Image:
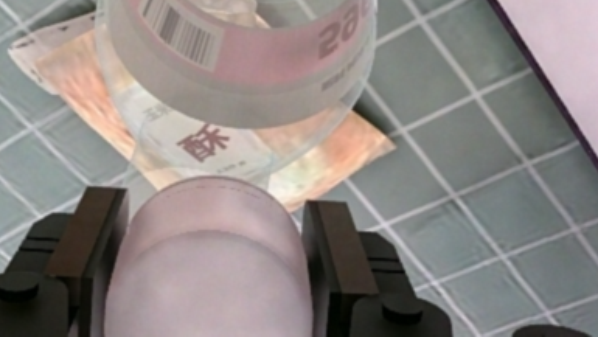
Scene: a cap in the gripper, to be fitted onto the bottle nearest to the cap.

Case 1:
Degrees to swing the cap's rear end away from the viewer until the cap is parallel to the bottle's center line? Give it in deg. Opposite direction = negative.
22.2
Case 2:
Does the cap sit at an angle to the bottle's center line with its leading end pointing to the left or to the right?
left
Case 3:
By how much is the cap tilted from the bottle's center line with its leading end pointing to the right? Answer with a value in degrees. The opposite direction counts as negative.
-3.2
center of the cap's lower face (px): [212, 261]
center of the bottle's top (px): [187, 224]
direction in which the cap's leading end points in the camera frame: [-0.02, -0.18, 0.98]
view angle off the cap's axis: 26.3°
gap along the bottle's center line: 7 mm
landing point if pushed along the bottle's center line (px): [218, 230]
